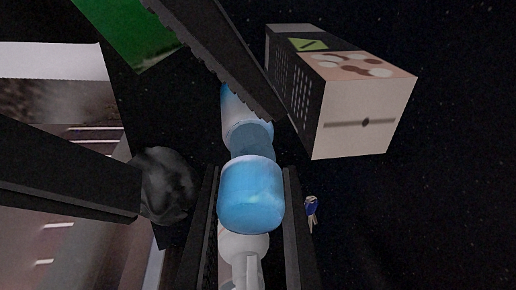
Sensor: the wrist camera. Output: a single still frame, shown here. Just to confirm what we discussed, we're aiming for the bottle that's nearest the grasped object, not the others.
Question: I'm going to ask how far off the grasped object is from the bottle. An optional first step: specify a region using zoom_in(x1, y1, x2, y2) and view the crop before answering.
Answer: zoom_in(180, 80, 340, 240)
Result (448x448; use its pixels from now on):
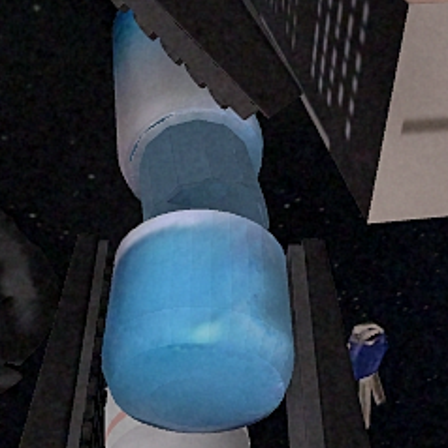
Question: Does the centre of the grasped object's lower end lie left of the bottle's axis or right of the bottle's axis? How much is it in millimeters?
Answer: left, 3.7 mm
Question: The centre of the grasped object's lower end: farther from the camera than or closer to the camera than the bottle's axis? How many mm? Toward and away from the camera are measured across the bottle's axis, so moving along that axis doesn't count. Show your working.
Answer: Leading end at (200, 270), bottle at (208, 229)
Gap along the axis ≈ 22.8 mm
Pushed straight on, it lands at (188, 208)
Its miss has a component of 24.9 px closer to the camera
Scale that way ≈ 2.97 px/mm
Offset = 24.9 / 2.97 = 8.4 mm
=> closer, 8.4 mm
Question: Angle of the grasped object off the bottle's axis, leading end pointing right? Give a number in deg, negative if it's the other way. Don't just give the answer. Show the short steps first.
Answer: Leading end at (200, 270)
30 mm back along its center line: (197, 391)
If it were straight, that would be at (221, 380)
The difference has a component of 25.9 px left
At about 5.3 px/mm, that's 25.9 / 5.3 = 4.9 mm
Its tail end leans asin(4.9 / 30) = 9° that way, so its leading end points right
=> 9
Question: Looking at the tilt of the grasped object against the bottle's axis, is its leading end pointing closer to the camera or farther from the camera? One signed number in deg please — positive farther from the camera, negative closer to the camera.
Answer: -5
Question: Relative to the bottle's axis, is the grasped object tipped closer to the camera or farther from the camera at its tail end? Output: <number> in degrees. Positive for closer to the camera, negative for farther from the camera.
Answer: -5
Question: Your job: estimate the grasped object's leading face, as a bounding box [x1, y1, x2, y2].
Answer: [114, 209, 285, 321]
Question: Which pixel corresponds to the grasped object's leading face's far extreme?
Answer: (212, 321)
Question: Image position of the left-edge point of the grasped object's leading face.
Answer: (116, 276)
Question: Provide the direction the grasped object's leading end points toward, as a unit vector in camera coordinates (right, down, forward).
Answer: [0.00, -0.67, 0.74]
